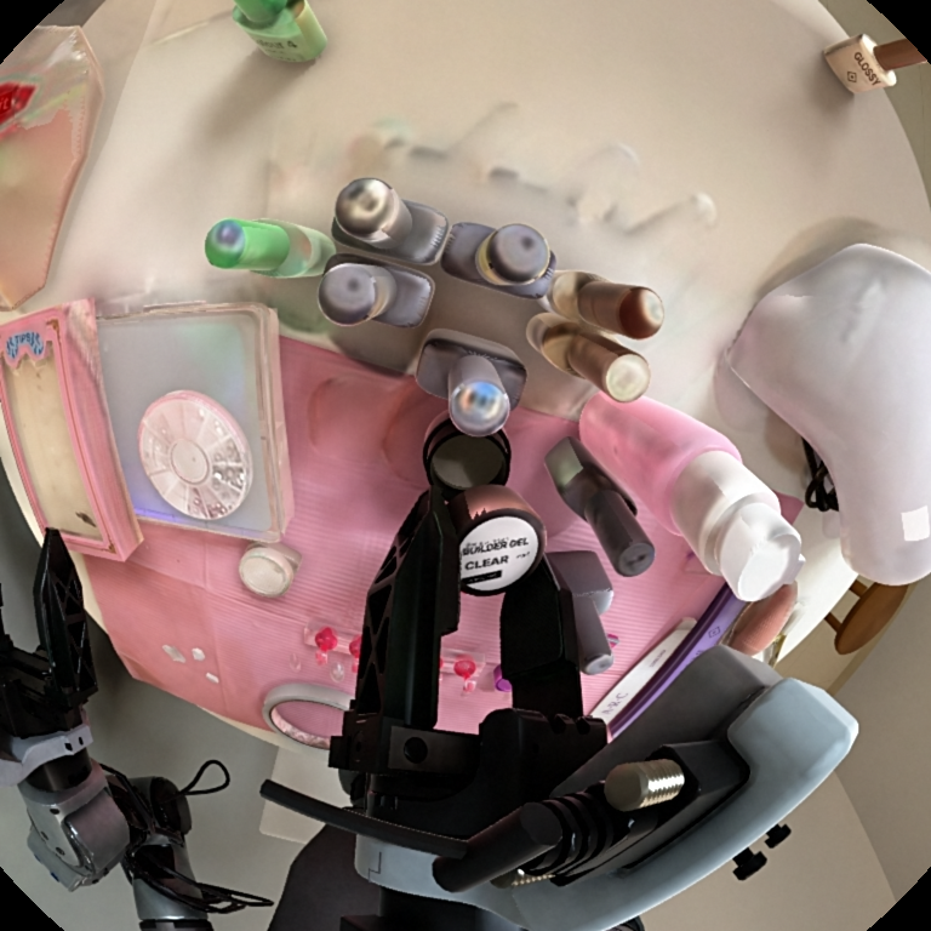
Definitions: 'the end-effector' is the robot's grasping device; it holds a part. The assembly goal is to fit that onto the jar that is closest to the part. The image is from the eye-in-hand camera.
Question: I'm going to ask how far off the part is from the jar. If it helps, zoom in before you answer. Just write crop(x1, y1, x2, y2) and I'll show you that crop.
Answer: crop(360, 370, 610, 620)
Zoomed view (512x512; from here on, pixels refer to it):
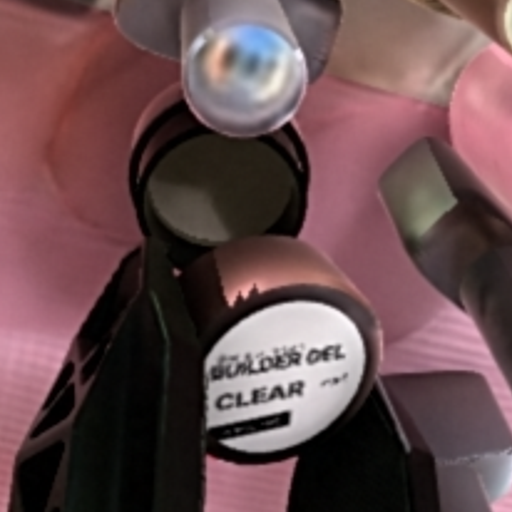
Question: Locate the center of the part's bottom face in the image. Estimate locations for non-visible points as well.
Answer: [250, 330]
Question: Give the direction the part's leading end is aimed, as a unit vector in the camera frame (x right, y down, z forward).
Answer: [-0.30, -0.40, 0.87]
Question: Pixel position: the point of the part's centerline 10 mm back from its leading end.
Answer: [270, 362]
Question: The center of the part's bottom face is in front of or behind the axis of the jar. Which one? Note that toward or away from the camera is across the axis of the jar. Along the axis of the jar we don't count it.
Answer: Behind
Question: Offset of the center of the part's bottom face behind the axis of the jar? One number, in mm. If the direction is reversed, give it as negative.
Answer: 13
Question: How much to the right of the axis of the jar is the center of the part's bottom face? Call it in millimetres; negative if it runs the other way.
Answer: 2
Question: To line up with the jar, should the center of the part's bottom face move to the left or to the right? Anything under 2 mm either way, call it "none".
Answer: Left
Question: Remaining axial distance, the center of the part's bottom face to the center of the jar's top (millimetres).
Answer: 23 mm
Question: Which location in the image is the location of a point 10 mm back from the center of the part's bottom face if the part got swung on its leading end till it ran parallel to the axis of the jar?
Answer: [254, 364]
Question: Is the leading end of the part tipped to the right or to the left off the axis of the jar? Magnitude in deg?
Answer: 15.3 degrees left
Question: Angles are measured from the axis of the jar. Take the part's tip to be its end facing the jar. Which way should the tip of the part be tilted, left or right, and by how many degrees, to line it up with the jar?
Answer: Right, 15.3 degrees
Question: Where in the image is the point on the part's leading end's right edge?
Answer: [348, 302]
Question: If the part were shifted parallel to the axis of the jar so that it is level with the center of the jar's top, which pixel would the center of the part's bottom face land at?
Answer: [241, 264]
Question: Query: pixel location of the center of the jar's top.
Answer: [222, 206]
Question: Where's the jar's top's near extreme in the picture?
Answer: [212, 124]
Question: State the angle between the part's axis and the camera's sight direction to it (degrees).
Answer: 38.4
